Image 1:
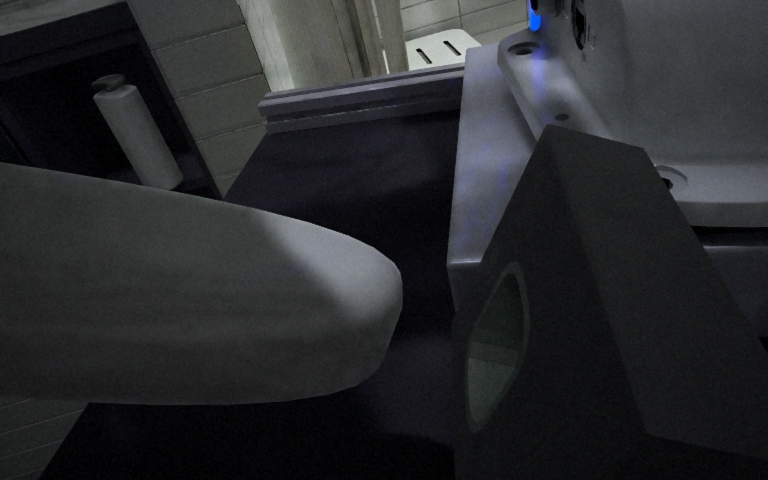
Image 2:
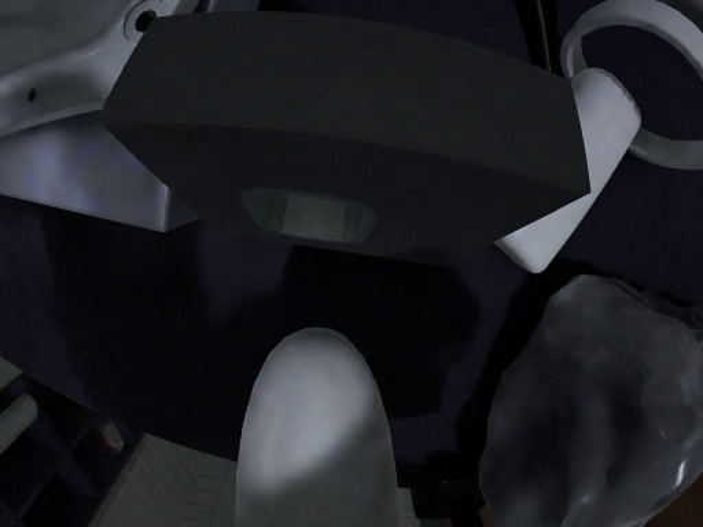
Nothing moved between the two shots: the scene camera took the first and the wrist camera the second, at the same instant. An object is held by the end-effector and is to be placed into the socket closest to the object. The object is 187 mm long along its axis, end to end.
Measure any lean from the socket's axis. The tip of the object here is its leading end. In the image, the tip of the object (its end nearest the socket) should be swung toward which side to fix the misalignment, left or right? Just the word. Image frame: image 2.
right
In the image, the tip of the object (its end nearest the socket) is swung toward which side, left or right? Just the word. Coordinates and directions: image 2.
left
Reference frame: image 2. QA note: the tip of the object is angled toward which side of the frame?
Left
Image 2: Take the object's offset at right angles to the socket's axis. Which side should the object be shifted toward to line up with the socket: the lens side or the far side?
the far side
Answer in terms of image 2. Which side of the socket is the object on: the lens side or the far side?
the lens side
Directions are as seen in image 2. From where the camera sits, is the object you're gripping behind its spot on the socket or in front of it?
In front
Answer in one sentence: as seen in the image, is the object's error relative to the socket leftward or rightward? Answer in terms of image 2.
Its error is rightward.
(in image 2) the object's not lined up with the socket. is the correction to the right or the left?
to the left
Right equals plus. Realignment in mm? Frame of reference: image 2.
-6.2 mm
